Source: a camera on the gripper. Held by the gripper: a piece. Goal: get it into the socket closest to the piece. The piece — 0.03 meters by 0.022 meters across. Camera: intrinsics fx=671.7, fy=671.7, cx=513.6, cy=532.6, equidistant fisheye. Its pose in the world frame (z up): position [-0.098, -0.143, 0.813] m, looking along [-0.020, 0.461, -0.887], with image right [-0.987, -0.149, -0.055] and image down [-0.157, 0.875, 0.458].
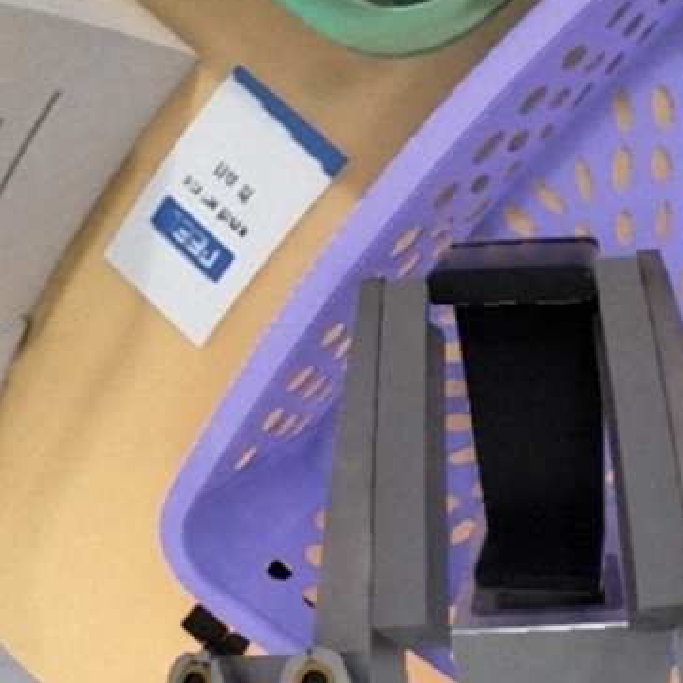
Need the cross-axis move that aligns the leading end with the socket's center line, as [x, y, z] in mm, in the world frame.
[-0.5, -0.1, -4.8]

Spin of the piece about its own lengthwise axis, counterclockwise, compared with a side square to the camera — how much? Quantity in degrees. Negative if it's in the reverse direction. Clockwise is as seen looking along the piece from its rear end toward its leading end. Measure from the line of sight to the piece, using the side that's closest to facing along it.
-10

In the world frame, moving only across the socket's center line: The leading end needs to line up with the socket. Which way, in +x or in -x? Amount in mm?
0.5 mm -x

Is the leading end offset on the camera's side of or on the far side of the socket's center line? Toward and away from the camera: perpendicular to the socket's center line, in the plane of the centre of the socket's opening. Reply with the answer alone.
camera's side

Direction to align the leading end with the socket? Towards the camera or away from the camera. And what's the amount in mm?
4.7 mm away

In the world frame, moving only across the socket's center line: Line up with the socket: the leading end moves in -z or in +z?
-z

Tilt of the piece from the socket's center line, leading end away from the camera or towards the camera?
away

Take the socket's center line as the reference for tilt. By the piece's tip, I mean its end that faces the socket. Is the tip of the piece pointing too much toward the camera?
No

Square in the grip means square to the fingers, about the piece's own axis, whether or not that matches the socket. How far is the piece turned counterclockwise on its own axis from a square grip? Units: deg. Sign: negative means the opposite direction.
-9

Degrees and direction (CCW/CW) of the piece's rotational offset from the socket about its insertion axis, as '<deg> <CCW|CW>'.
7 CW

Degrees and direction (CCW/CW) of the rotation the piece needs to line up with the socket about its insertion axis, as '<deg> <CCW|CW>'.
7 CCW

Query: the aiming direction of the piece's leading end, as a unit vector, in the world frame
[-0.22, 0.95, -0.21]

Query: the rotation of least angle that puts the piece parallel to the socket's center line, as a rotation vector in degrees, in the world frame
[12, 3, 0]
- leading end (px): (543, 564)
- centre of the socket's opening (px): (547, 583)
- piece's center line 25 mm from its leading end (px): (535, 479)
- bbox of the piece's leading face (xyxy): [474, 533, 606, 598]
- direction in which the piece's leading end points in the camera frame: [0.09, 0.77, 0.63]
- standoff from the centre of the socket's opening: 8.3 mm
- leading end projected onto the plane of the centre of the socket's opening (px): (545, 593)
